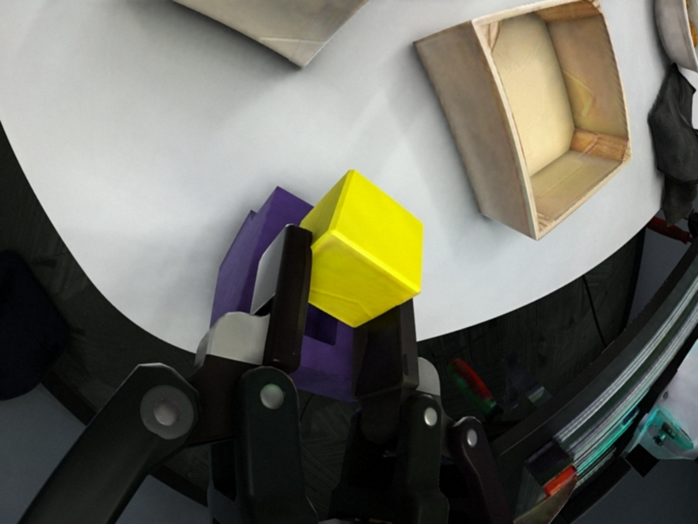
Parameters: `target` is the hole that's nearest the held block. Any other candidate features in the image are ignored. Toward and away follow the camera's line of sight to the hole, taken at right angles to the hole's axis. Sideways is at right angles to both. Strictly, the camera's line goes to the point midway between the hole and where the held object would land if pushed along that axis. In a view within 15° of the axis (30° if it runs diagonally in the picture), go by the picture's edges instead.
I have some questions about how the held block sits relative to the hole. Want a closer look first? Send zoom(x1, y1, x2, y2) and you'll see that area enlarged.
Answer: zoom(180, 200, 440, 460)
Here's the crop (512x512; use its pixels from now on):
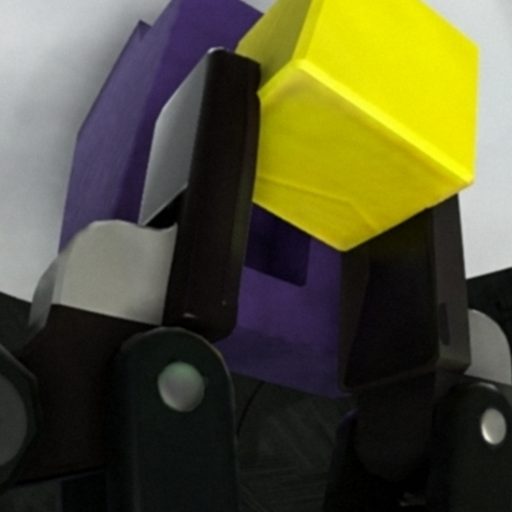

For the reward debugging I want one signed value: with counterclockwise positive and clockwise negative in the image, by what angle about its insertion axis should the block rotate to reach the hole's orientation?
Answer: 7.3°

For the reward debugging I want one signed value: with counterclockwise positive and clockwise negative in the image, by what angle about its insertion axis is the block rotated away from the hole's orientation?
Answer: -7.3°

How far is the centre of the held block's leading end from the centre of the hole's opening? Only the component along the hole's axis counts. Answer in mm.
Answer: 19.5 mm

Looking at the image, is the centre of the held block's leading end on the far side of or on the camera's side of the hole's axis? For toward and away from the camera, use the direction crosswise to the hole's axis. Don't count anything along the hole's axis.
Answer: Camera's side

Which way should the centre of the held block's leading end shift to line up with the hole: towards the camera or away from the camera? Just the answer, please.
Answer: Away

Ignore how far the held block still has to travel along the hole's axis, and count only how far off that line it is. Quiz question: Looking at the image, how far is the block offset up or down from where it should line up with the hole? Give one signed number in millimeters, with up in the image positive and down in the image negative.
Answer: +2.3 mm

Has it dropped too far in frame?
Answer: No

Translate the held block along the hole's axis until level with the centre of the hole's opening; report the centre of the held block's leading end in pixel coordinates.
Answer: (231, 188)

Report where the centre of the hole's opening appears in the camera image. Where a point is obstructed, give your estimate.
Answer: (246, 193)

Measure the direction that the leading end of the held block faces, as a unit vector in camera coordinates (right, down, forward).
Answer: [-0.60, 0.45, 0.66]

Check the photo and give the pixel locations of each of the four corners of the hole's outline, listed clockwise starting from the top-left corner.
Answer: (189, 98), (319, 162), (305, 289), (154, 230)

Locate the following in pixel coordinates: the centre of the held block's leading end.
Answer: (288, 145)

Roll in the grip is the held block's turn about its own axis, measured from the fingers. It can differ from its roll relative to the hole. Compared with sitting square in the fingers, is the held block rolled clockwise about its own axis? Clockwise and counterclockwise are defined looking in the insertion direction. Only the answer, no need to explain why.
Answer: Yes
